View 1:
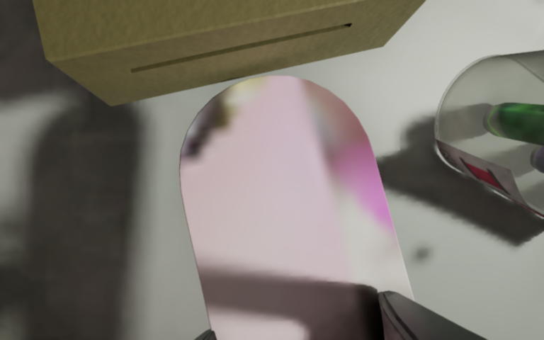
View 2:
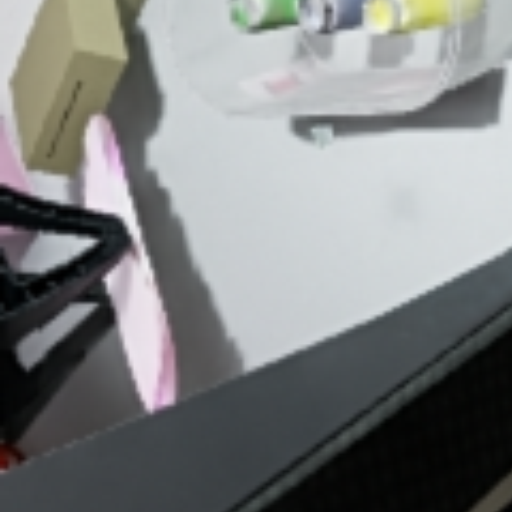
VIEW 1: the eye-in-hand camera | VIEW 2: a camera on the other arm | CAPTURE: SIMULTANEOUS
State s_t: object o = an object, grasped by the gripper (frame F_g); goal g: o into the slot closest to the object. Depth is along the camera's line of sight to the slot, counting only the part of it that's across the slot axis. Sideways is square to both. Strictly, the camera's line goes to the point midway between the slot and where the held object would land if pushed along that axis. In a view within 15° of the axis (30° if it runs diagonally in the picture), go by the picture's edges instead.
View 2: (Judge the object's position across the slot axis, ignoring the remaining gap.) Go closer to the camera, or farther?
Closer.

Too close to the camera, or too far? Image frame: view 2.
Too far.

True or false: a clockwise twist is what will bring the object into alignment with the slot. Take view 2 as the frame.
True

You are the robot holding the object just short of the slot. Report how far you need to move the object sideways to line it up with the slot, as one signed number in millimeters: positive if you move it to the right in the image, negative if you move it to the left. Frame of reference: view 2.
-10 mm

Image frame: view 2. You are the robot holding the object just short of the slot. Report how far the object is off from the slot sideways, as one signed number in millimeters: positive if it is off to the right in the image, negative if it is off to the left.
+10 mm

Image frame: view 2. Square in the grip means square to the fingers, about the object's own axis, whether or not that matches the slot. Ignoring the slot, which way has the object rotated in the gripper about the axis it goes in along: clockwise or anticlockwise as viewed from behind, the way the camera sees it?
clockwise

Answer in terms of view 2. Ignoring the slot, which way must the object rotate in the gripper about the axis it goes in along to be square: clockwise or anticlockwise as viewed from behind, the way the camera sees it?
anticlockwise
